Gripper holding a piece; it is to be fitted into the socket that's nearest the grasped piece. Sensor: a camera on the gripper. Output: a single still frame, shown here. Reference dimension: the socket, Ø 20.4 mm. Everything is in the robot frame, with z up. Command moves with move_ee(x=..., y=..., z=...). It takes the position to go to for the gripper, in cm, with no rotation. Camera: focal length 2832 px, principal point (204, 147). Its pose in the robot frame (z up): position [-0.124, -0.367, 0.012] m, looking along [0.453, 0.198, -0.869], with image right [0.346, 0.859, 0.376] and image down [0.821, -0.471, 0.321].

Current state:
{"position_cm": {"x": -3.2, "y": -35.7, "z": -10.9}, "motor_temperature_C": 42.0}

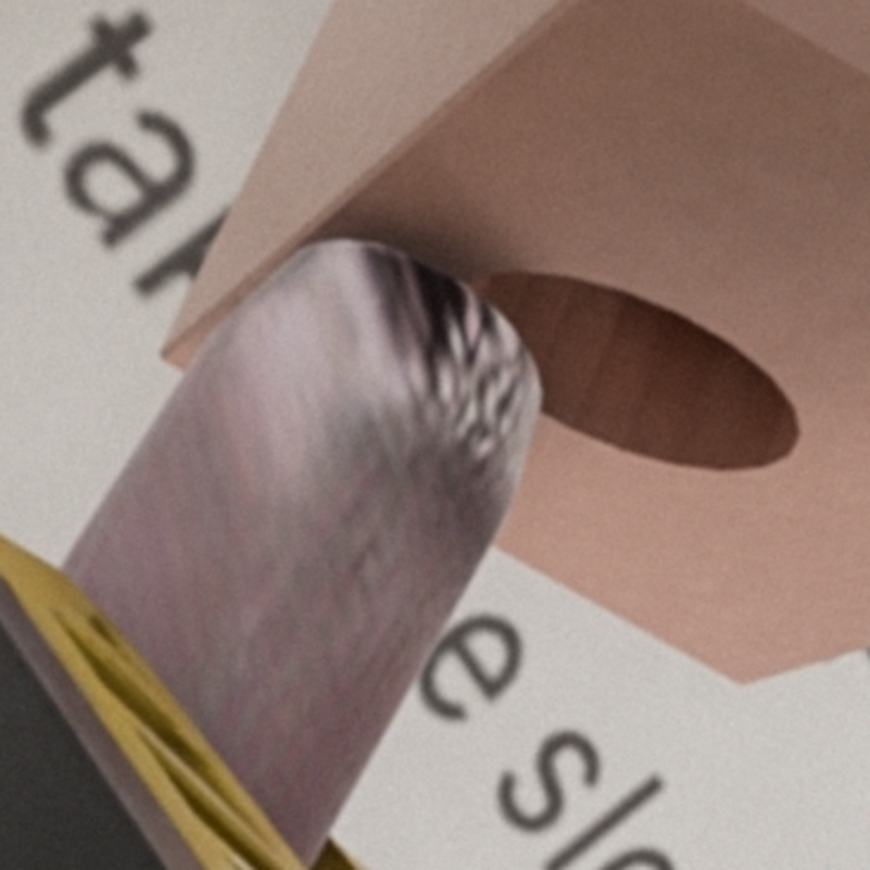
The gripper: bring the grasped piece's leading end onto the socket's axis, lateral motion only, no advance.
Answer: move_ee(x=-2.6, y=-35.0, z=-10.2)
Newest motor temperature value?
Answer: 42.0 C
